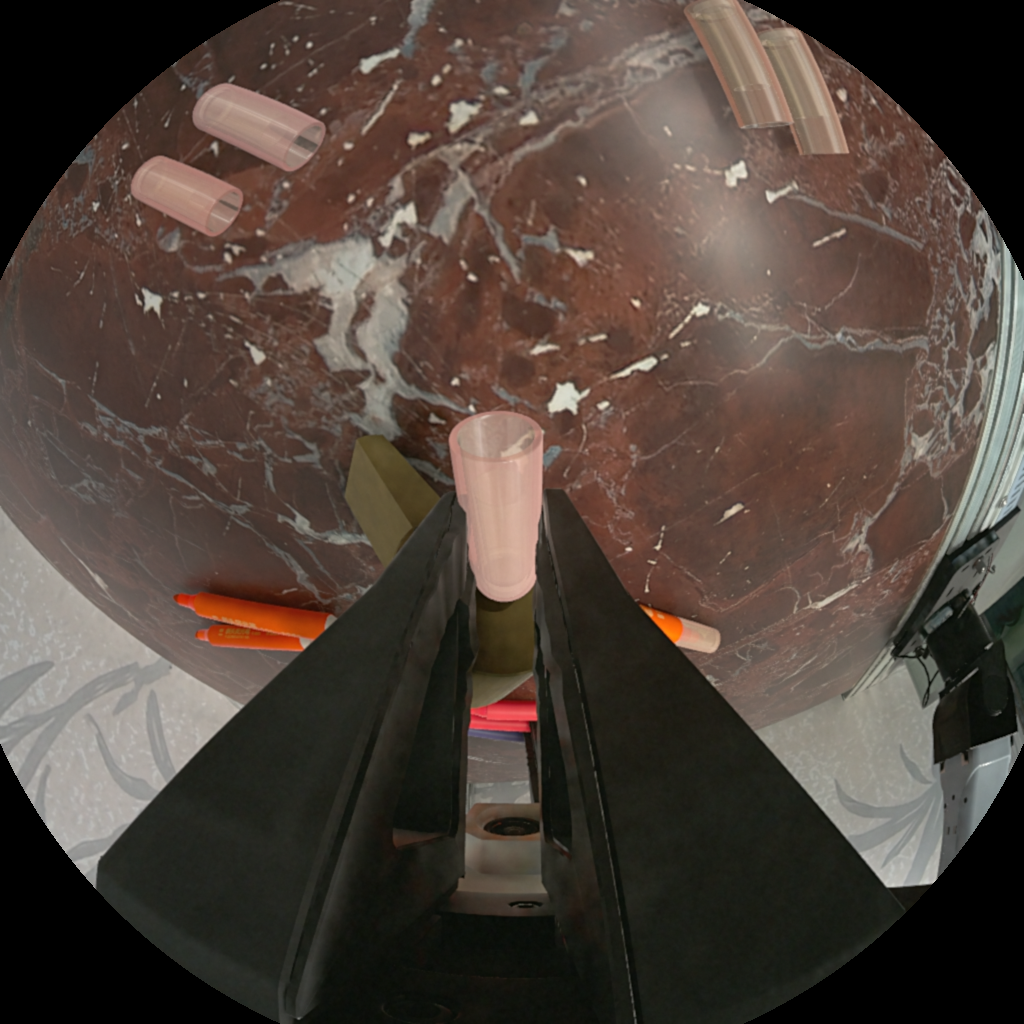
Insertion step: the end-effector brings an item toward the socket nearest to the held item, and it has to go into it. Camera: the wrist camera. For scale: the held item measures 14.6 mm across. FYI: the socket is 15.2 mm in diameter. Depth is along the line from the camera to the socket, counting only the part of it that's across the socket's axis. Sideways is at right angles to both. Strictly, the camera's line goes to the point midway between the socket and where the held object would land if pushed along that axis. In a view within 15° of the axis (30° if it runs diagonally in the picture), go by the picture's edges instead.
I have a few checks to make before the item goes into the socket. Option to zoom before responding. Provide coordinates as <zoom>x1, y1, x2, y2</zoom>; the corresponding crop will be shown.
<zoom>430, 310, 780, 660</zoom>
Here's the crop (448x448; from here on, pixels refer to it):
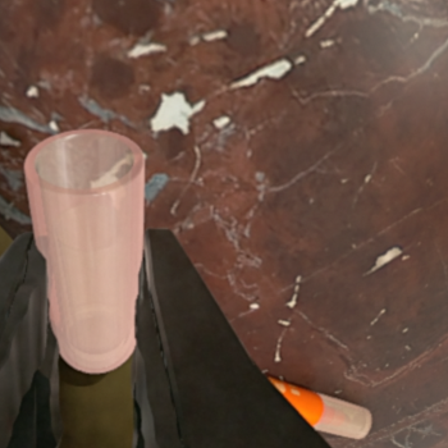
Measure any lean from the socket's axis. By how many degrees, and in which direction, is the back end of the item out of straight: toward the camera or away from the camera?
14.9°, toward the camera
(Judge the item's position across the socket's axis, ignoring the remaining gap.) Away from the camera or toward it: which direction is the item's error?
Toward the camera.
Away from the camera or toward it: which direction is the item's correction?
Away from the camera.
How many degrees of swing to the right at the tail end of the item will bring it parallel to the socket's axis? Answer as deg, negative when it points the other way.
22.4
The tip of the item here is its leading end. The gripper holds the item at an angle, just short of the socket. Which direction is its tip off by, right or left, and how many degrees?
Right, 22.4 degrees
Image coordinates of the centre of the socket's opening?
[74, 351]
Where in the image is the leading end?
[96, 337]
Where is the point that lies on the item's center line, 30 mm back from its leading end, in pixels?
[86, 196]
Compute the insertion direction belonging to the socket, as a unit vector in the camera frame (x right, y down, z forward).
[-0.42, 0.67, 0.61]
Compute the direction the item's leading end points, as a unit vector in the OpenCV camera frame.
[0.03, 0.70, 0.71]
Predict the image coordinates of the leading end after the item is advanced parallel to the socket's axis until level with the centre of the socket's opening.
[75, 366]
